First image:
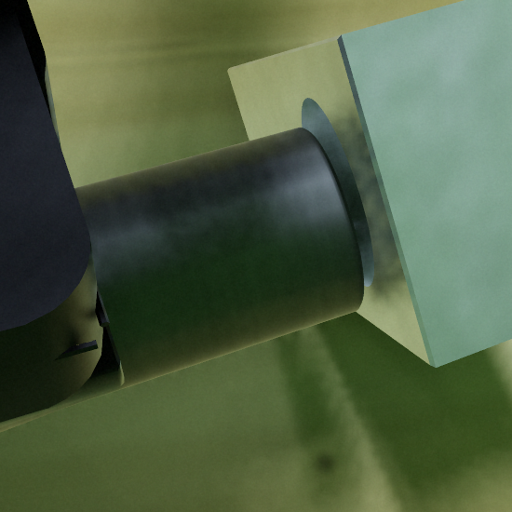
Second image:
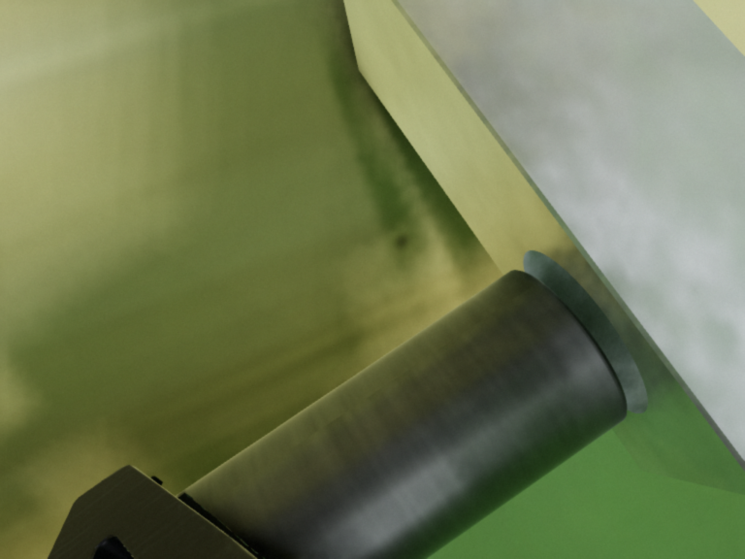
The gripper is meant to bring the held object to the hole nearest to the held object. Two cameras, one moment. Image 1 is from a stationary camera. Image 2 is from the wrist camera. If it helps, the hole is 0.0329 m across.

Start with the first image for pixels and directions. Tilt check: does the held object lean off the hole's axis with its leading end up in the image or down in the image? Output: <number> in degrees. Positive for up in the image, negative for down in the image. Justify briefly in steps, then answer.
Leading end at (329, 219)
30 mm back along its center line: (152, 272)
If it were straight, that would be at (153, 277)
The difference has a component of 4.8 px up in the image
At about 6.31 px/mm, that's 4.8 / 6.31 = 0.8 mm
Its tail end leans asin(0.8 / 30) = 2° that way, so its leading end points down in the image
Answer: -2

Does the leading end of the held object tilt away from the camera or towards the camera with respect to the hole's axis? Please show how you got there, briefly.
If it were straight, the held object would be seen about 79° from end-on
It's seen about 77° from end-on
Its tail end leans 79 - 77 = 2° towards the camera, so its leading end points away from the camera
Answer: away

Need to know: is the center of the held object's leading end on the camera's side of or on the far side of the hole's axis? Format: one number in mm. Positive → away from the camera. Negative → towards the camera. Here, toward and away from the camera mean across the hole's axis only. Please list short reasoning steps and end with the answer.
The first image: leading end at (329, 219), hole at (336, 193)
The second image: leading end at (564, 342), hole at (580, 331)
Let g be the gap along the axis, d the offset away from the first image's camera, and s the offset downward in the first image
s ≈ 3.7 mm
In the first image it looks 2.5 mm out along the axis: 0.98 g + 0.2 d = 2.5
In the second image it looks 0.3 mm across the axis (down is positive): -0.99 d + 0.15 s = 0.3
Solving: g = 2.5 mm, d = 0.3 mm
Answer: +0.3
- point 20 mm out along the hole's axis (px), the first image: (221, 230)
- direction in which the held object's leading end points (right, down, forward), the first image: [0.91, -0.30, 0.29]
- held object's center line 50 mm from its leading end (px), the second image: (330, 504)
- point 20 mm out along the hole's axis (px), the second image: (482, 393)
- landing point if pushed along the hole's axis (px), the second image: (576, 335)
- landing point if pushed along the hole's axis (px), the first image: (343, 215)
